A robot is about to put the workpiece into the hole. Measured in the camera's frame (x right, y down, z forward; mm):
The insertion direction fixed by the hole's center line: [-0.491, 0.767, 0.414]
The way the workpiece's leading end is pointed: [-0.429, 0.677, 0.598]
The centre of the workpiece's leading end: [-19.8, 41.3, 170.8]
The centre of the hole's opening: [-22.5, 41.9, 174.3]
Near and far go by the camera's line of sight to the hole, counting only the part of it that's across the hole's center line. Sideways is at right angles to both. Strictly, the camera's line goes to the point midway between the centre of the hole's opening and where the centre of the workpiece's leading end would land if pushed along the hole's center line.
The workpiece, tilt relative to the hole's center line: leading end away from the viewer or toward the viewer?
away
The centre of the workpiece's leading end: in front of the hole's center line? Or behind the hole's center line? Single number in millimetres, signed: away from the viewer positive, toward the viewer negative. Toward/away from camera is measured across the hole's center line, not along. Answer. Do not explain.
-2.3
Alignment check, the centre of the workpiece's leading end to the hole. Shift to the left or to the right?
left
